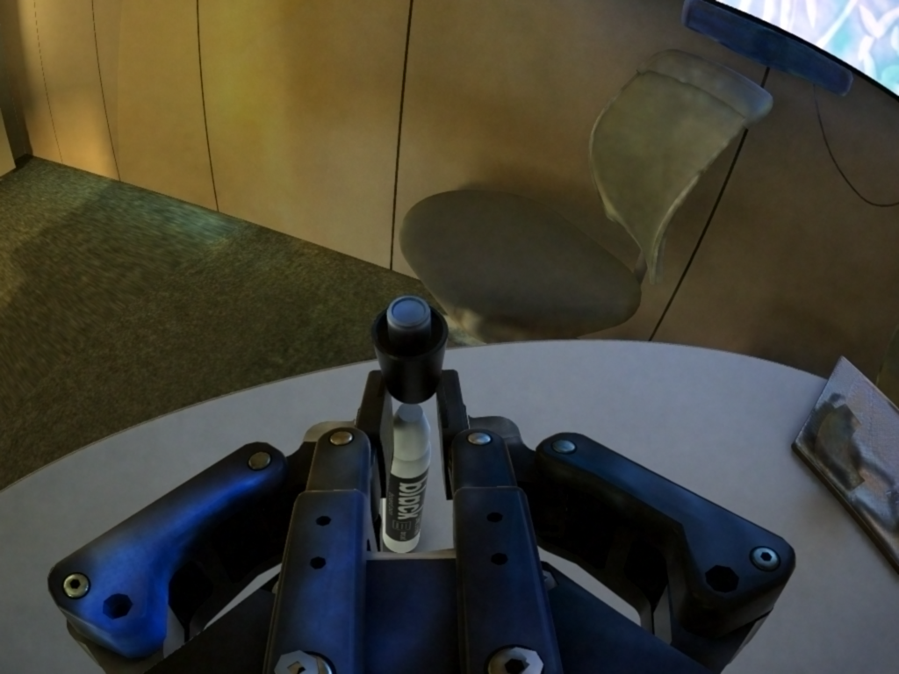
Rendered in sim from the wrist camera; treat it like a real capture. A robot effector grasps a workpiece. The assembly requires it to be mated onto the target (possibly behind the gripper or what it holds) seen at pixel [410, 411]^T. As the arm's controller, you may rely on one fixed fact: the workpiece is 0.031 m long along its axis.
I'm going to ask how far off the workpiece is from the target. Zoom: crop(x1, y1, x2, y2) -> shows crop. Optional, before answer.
crop(340, 250, 540, 450)
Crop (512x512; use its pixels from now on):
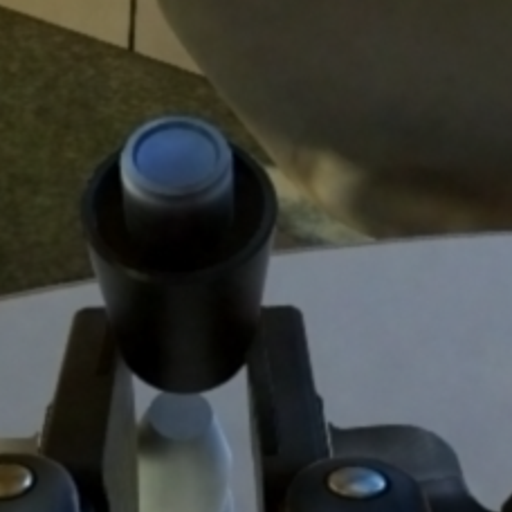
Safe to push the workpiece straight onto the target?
Not yet. Swing the workpiece's top 5° to the right and 8° further from the camera, pivoting on its bottom. Then guide it straight on.
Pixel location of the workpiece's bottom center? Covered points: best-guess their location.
(186, 337)
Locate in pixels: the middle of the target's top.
(180, 413)
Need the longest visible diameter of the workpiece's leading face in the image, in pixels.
138 px
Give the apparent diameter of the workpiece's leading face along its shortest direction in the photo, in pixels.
115 px
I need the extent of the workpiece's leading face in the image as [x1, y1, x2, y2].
[117, 281, 255, 397]
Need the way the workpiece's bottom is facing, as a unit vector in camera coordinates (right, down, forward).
[-0.03, 0.63, 0.78]
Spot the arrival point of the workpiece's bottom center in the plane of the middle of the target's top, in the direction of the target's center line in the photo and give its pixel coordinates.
(178, 426)
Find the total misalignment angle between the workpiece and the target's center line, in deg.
9°
